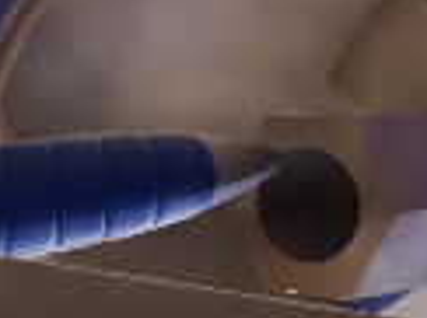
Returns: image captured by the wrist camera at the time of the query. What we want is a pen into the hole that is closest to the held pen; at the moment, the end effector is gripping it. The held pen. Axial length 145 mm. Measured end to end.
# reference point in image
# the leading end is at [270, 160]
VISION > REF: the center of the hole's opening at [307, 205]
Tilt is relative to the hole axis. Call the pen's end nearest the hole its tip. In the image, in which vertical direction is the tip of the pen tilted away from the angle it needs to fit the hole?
Up
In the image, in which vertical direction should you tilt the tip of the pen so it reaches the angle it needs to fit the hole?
Down
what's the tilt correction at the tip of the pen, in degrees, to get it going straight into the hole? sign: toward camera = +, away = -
-4°
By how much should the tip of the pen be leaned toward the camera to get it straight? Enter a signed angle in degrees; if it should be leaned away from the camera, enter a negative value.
-4°
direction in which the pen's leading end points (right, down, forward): [0.72, -0.05, 0.69]
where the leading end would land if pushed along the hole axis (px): [284, 159]
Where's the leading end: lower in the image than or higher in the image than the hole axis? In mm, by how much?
5.2 mm higher
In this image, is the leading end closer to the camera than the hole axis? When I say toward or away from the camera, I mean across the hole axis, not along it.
no
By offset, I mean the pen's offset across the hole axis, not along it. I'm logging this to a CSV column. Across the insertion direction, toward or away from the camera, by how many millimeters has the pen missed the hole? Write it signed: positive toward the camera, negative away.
-2.2
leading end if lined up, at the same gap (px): [292, 206]
